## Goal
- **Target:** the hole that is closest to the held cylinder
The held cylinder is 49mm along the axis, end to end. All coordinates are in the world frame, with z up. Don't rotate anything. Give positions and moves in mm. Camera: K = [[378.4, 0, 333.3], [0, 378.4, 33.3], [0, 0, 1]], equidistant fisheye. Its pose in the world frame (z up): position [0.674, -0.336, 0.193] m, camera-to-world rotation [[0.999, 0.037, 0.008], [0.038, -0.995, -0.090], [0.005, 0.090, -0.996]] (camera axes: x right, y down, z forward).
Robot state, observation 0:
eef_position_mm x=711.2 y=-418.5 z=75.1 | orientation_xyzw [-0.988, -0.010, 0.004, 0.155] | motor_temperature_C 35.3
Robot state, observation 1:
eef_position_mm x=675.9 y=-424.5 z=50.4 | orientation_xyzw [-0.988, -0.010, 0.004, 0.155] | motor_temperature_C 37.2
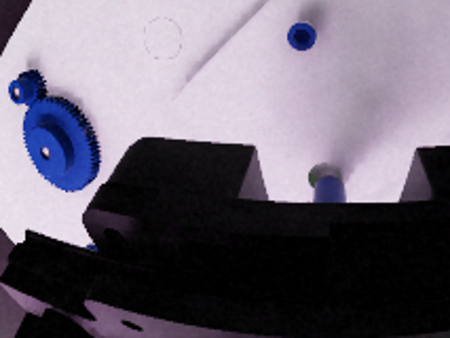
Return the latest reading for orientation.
[-0.988, -0.010, 0.004, 0.155]

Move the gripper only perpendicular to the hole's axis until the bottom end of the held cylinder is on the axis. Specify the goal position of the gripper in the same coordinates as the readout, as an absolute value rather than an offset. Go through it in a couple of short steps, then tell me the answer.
Now at x=675.9 y=-424.5 z=50.4
Move by x=-2.4 y=2.9 z=0.0
x: 675.9 - 2.4 = 673.5
y: -424.5 + 2.9 = -421.6
z: 50.4 + 0.0 = 50.4
Final answer: x=673.5 y=-421.6 z=50.4

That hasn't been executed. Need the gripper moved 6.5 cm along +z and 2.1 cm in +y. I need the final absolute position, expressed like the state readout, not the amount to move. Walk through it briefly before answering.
Now at x=675.9 y=-424.5 z=50.4
Move by x=0.0 y=21.0 z=65.0
x: 675.9 + 0.0 = 675.9
y: -424.5 + 21.0 = -403.5
z: 50.4 + 65.0 = 115.4
Final answer: x=675.9 y=-403.5 z=115.4
